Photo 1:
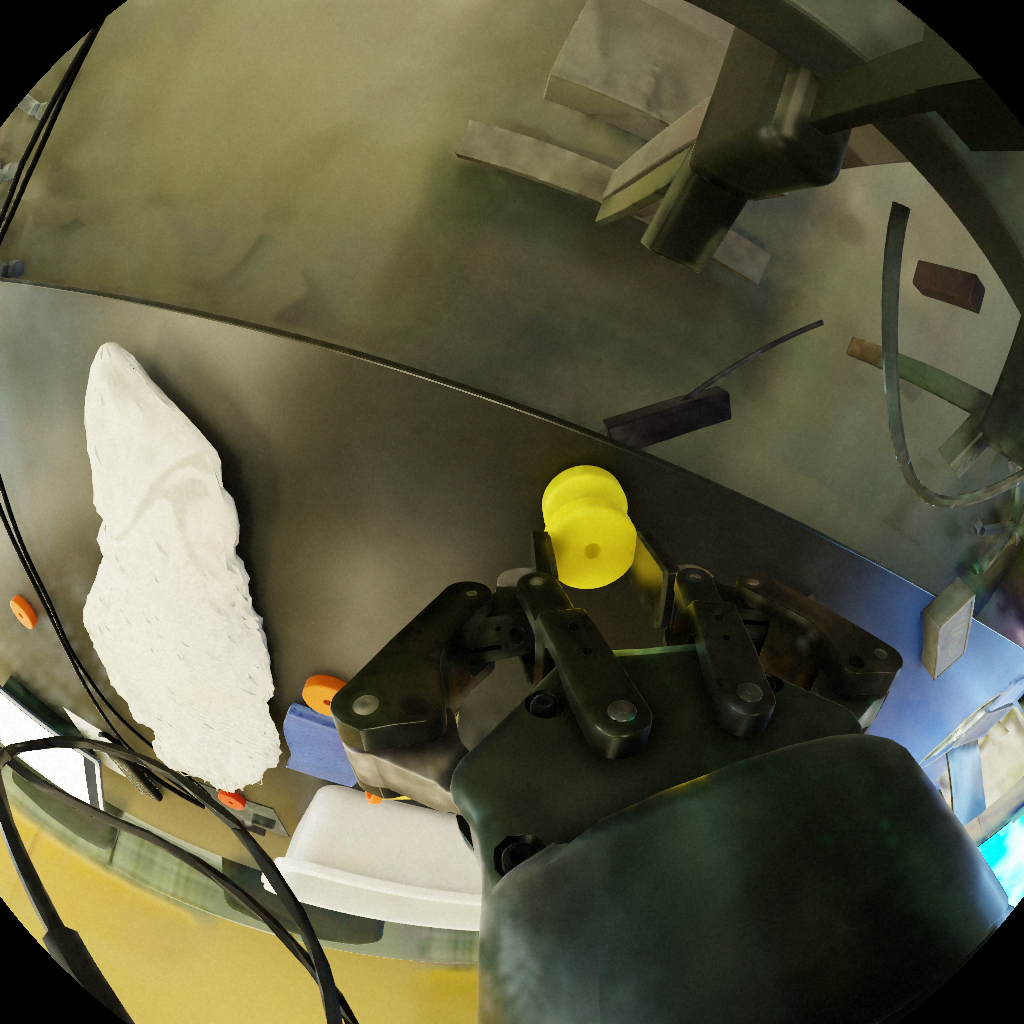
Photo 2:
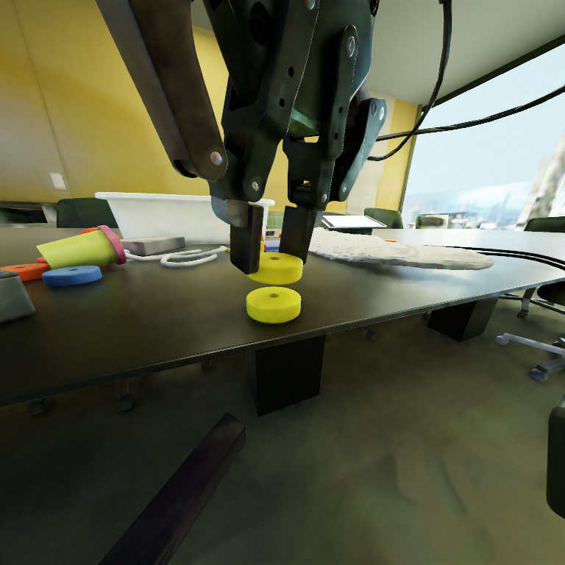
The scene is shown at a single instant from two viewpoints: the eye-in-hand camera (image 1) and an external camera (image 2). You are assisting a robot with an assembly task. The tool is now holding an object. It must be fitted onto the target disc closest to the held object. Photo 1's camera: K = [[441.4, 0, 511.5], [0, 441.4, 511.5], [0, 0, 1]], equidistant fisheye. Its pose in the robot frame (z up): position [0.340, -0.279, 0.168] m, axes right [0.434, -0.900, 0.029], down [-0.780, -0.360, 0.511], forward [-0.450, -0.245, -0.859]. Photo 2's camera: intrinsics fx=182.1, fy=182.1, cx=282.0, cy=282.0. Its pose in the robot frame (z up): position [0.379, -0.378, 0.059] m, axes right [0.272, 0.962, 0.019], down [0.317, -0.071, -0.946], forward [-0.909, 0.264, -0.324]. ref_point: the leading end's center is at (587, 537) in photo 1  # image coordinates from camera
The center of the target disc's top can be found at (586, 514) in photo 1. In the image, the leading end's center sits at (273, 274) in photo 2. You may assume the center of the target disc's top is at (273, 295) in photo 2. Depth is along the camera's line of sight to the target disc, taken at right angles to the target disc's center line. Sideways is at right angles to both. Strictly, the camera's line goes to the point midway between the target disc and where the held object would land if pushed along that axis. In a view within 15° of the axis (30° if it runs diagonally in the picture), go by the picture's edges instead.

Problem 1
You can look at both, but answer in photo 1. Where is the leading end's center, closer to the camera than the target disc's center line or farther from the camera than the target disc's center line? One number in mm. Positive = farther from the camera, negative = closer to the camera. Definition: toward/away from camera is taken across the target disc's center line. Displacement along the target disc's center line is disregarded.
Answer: 1.5
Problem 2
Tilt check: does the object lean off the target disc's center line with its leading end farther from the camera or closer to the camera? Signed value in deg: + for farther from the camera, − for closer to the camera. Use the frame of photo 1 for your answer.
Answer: 4
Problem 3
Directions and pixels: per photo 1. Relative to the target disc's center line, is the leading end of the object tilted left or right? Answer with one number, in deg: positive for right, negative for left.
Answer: -2
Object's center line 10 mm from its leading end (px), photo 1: (592, 550)
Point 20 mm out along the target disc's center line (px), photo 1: (595, 541)
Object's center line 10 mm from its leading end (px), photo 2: (274, 259)
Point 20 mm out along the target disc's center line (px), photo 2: (274, 266)
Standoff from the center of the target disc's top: 13.7 mm
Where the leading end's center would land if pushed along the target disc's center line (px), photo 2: (273, 293)
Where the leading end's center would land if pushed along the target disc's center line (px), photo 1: (582, 518)
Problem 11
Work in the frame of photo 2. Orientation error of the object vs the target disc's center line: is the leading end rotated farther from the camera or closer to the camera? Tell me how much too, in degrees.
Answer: 3° farther
